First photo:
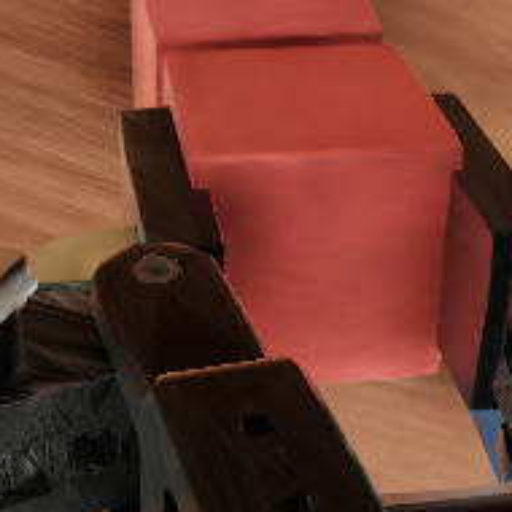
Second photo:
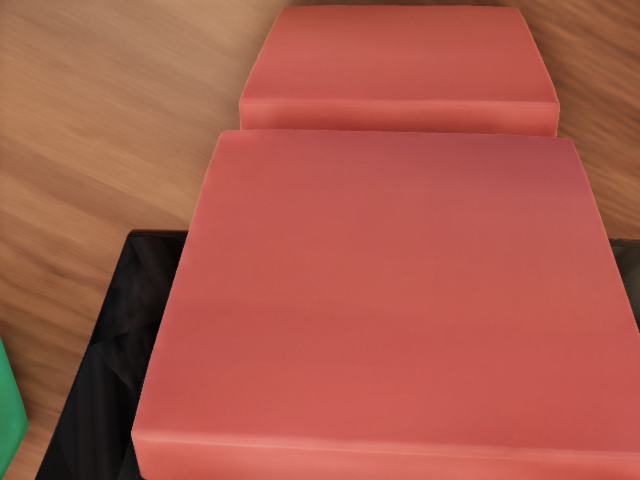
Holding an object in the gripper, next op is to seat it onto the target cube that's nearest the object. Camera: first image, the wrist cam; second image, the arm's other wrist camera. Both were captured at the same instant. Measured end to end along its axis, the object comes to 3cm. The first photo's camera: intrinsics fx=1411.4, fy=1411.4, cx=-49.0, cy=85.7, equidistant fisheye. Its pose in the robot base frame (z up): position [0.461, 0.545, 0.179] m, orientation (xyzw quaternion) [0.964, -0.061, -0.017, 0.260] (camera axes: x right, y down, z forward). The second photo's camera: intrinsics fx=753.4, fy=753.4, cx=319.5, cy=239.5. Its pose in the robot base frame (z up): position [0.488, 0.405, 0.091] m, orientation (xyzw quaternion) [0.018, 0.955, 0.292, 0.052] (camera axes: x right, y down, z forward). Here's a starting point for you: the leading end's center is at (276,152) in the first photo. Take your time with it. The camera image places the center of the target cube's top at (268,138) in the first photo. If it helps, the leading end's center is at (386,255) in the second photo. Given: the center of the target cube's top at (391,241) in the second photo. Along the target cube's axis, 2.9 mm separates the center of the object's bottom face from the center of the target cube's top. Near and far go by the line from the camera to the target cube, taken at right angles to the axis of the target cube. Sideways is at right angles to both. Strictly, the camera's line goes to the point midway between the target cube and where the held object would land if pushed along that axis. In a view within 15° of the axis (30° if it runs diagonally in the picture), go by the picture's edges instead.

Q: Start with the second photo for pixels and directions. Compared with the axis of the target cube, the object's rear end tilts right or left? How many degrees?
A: right, 1°
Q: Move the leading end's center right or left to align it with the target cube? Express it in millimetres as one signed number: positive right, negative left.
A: +0.5
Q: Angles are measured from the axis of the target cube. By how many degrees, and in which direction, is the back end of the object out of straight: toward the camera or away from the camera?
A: 8°, away from the camera
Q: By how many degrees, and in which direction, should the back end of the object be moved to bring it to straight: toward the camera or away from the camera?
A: 8°, toward the camera
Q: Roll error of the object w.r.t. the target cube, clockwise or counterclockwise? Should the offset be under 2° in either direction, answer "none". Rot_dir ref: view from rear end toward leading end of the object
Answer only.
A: none
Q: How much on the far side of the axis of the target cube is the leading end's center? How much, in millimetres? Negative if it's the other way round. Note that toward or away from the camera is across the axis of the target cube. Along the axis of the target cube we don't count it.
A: -0.3
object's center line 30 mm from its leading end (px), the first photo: (324,270)
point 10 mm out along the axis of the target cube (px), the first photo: (283,182)
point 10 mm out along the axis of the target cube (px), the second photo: (390,305)
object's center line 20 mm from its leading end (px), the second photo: (386,439)
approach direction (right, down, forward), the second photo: [0.09, -0.56, 0.82]
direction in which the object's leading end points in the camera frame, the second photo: [0.06, -0.67, 0.74]
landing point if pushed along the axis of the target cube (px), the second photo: (386,238)
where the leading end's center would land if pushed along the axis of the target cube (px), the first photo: (272,140)
